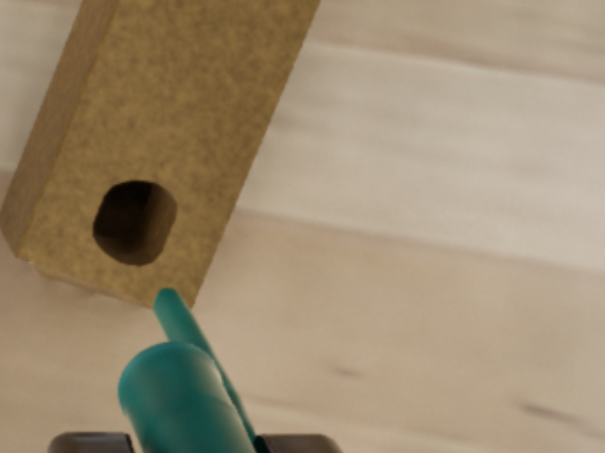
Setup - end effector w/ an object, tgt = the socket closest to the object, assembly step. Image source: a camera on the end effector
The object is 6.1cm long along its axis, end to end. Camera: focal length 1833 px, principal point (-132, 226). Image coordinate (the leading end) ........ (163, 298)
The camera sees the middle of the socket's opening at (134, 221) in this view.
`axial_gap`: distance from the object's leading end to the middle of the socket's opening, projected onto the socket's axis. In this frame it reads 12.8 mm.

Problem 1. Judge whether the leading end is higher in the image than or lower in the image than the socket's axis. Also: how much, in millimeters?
5.6 mm lower

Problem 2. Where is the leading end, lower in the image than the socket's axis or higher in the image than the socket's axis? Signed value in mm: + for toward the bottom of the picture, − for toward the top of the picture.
5.6

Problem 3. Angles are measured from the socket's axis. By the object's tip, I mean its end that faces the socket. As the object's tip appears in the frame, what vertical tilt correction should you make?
Tip tilted down

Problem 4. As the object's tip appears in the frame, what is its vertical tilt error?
Tip tilted up

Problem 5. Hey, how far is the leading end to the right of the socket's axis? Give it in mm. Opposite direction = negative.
0.9

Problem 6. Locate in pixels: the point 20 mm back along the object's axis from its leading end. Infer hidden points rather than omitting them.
(207, 386)

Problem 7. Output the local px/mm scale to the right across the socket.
8.7

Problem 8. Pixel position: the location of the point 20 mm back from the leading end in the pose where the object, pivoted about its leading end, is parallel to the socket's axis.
(207, 350)

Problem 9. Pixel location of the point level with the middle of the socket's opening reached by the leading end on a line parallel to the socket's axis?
(140, 269)

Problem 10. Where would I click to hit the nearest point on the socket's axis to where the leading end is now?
(157, 247)
